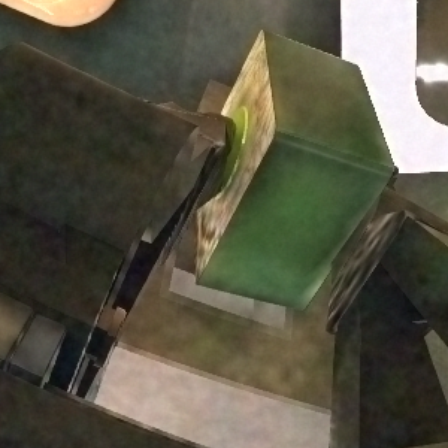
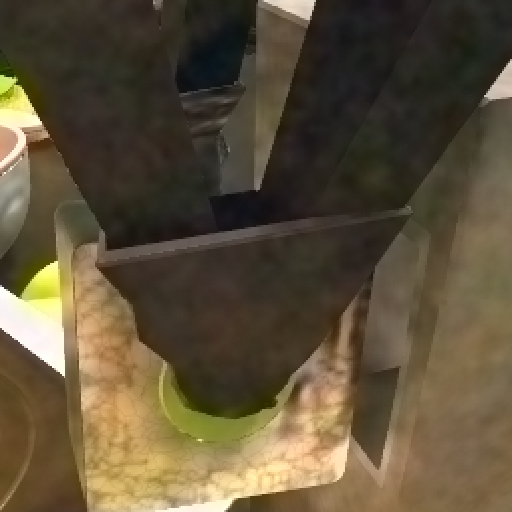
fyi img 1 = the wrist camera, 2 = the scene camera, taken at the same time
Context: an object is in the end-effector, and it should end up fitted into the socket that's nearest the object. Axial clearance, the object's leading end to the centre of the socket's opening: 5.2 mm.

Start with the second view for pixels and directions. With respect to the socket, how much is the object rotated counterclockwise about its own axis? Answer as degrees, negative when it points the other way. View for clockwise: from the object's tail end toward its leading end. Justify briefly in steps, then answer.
Across its leading end, its midline runs from (313, 443) to (341, 211)
Matched to the socket, that would run from (305, 432) to (352, 219)
So it's rolled about 10° counterclockwise
Answer: 10
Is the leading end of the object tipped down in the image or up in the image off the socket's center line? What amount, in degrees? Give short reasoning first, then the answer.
Leading end at (326, 337)
30 mm back along its center line: (125, 355)
If it were straight, that would be at (128, 381)
The difference has a component of 25.6 px up in the image
At about 7.31 px/mm, that's 25.6 / 7.31 = 3.5 mm
Its tail end leans asin(3.5 / 30) = 7° that way, so its leading end points down in the image
Answer: 7° down
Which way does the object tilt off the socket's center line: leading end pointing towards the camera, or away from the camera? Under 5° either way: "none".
none
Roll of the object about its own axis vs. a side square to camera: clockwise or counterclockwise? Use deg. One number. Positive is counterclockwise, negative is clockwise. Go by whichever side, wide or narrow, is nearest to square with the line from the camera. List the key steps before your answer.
Across its leading end, its midline runs from (313, 443) to (341, 211)
Square to the camera, that would run from (336, 460) to (315, 211)
So it's rolled about 25° clockwise
Answer: -25
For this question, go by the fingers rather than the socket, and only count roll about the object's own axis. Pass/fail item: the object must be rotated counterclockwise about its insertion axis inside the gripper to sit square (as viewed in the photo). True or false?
False
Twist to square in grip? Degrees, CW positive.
+12°
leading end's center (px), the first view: (244, 236)
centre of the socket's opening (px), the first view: (235, 255)
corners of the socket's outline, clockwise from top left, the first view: (195, 191), (289, 226), (285, 330), (166, 289)
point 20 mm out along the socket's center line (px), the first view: (270, 177)
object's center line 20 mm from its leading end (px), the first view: (284, 163)
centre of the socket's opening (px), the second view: (357, 331)
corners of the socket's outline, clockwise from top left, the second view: (333, 179), (421, 249), (380, 473), (315, 385)
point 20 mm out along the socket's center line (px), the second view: (232, 358)
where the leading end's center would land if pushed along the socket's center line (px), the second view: (357, 330)
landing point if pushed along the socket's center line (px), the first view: (235, 255)
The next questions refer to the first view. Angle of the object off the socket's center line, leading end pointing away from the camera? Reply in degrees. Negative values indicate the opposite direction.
6
